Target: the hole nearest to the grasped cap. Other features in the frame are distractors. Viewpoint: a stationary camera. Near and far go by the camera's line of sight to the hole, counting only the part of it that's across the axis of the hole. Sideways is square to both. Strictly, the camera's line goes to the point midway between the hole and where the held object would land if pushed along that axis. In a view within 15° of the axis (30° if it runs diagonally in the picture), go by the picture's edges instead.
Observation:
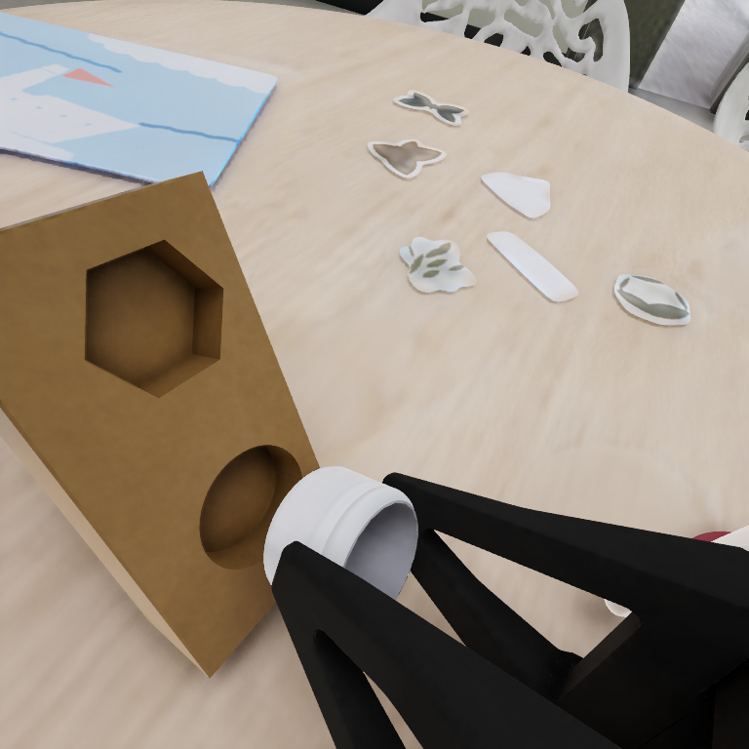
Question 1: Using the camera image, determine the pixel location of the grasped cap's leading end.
(312, 527)

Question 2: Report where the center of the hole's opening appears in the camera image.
(256, 506)

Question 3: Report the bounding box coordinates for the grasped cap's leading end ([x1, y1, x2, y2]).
[260, 464, 354, 591]

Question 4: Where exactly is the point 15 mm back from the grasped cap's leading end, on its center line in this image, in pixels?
(358, 552)

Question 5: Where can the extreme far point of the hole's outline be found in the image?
(294, 524)

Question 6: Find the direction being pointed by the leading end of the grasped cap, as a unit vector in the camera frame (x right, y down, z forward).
[-0.78, -0.18, 0.60]

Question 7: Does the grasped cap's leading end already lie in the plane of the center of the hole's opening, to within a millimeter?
No

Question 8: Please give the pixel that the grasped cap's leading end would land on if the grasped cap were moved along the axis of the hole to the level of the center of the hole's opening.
(253, 499)

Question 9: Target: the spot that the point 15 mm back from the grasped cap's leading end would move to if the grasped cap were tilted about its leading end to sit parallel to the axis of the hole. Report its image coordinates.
(358, 549)

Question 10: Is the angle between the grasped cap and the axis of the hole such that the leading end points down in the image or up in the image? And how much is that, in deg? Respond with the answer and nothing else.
2.2° up

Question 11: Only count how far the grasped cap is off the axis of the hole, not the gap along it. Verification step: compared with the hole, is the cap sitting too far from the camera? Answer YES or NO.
NO

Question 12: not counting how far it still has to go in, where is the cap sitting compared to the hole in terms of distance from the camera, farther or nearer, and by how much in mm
nearer, 2.5 mm

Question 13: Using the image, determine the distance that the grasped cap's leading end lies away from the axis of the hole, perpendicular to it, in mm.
2.8
